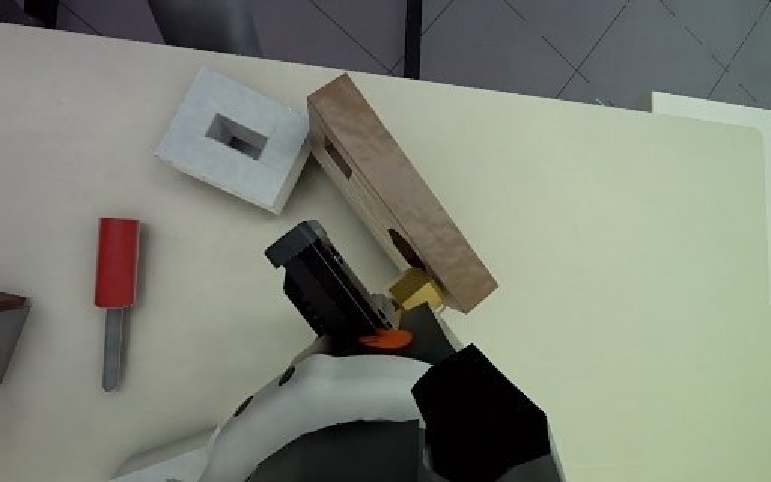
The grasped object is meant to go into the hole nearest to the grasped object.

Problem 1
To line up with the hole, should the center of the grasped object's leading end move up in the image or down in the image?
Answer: up
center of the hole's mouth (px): [407, 252]
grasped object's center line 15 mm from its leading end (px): [407, 303]
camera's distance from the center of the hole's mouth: 17.3 cm
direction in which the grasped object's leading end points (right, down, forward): [0.78, -0.60, 0.21]
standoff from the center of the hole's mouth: 2.2 mm
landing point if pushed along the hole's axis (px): [433, 282]
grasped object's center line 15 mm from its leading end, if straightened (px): [407, 303]
